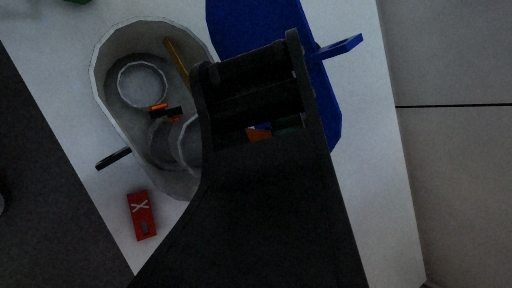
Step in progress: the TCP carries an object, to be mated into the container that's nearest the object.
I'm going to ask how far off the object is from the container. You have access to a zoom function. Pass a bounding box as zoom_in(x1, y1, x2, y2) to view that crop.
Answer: zoom_in(100, 50, 240, 190)
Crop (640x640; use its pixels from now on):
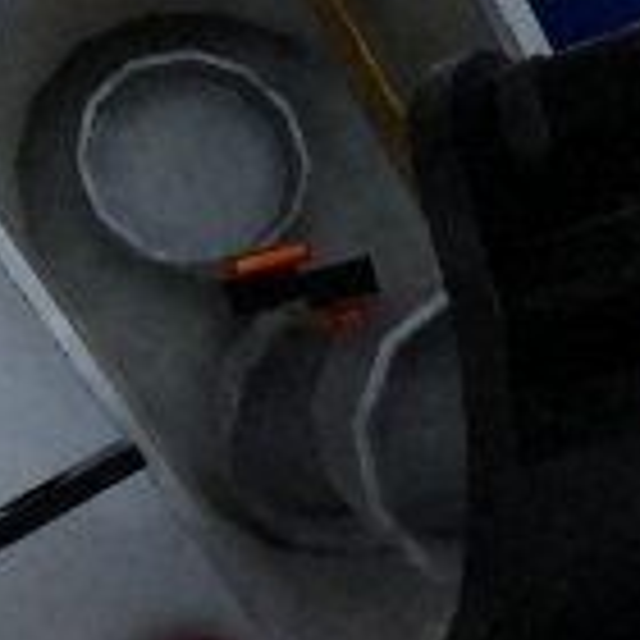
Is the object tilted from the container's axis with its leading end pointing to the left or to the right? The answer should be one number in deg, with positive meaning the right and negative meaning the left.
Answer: 0
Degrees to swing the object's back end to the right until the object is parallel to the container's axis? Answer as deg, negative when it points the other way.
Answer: 0
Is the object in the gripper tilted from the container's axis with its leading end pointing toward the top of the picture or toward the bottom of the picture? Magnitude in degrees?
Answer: Down, 1°
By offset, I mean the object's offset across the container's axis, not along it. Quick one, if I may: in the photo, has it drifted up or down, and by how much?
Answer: Up, 10.9 mm
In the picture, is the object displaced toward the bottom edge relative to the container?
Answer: No
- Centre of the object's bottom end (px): [455, 414]
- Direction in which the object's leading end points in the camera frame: [-0.45, -0.09, 0.89]
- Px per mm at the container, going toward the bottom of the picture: 4.4
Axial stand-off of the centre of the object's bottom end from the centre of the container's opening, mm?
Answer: Can't tell exactly from nearly end-on: about 72 to 102 mm. A look from the side would settle it.
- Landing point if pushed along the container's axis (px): [365, 383]
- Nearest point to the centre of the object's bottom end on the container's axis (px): [449, 478]
